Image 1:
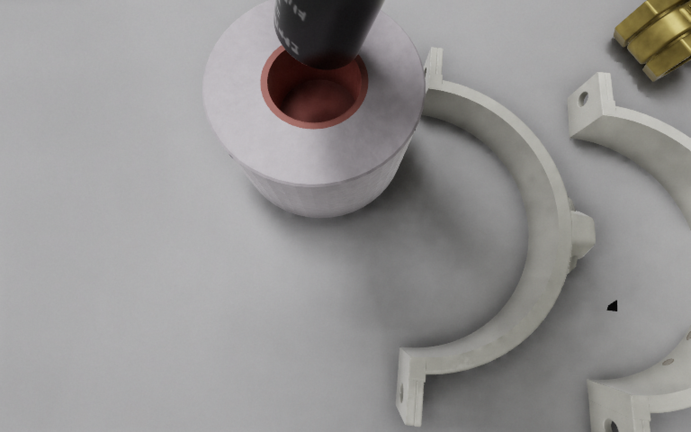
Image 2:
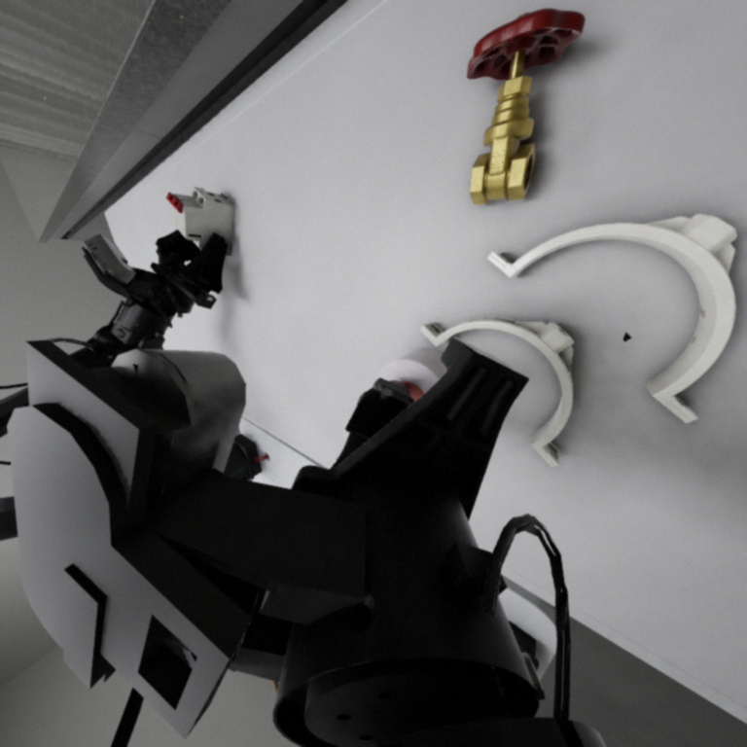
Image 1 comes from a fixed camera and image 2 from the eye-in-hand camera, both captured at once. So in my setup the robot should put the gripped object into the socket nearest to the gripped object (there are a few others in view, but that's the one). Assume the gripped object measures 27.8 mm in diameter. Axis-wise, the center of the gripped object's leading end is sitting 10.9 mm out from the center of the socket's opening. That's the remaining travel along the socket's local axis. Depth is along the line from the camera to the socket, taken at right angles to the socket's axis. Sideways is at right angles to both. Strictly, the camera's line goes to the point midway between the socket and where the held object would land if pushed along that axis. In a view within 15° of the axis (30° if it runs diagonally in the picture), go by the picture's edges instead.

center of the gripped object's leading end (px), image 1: (318, 31)
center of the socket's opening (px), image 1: (314, 80)
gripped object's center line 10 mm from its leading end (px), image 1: (326, 6)
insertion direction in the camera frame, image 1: [-0.01, 0.23, 0.97]
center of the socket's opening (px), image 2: (408, 400)
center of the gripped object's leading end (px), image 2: (395, 395)
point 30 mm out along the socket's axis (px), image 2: (389, 414)
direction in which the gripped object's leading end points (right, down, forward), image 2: [0.41, -0.14, 0.90]
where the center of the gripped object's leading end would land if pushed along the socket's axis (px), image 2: (401, 391)
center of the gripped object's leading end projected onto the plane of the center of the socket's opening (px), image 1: (321, 56)
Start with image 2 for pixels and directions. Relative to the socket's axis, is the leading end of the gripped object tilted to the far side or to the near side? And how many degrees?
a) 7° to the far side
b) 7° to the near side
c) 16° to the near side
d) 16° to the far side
d
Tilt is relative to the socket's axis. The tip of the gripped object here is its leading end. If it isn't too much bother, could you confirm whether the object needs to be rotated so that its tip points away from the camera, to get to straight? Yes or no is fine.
No
